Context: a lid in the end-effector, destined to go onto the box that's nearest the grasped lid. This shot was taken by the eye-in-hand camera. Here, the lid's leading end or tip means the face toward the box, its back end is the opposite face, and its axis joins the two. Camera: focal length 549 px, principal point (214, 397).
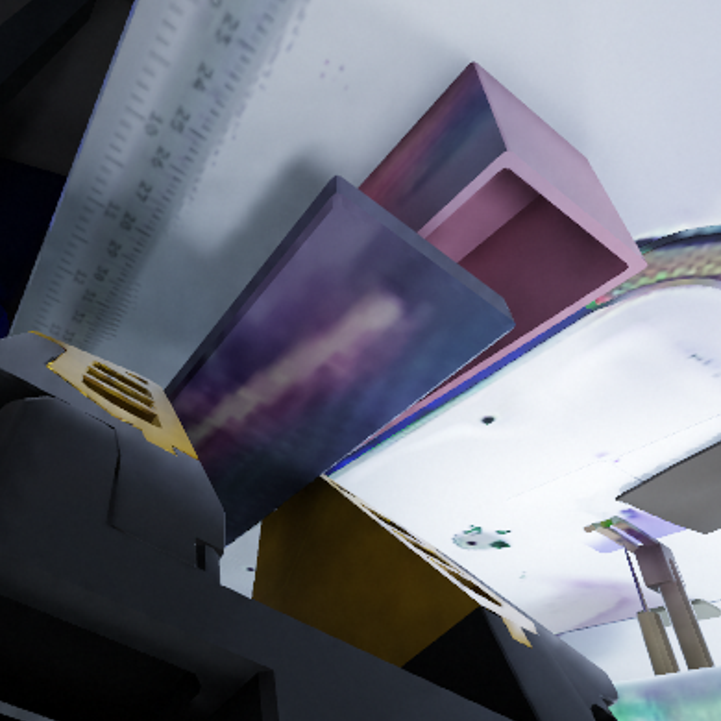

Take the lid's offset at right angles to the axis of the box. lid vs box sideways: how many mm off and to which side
23.4 mm, left

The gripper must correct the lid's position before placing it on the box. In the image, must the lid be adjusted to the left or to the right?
To the right

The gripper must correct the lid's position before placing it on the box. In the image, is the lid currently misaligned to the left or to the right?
To the left

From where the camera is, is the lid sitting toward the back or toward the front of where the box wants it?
back

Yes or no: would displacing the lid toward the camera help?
Yes

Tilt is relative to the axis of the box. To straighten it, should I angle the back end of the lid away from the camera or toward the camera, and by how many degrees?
Away from the camera, 8 degrees

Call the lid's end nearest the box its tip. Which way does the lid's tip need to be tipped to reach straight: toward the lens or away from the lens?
Toward the lens, by 8°.
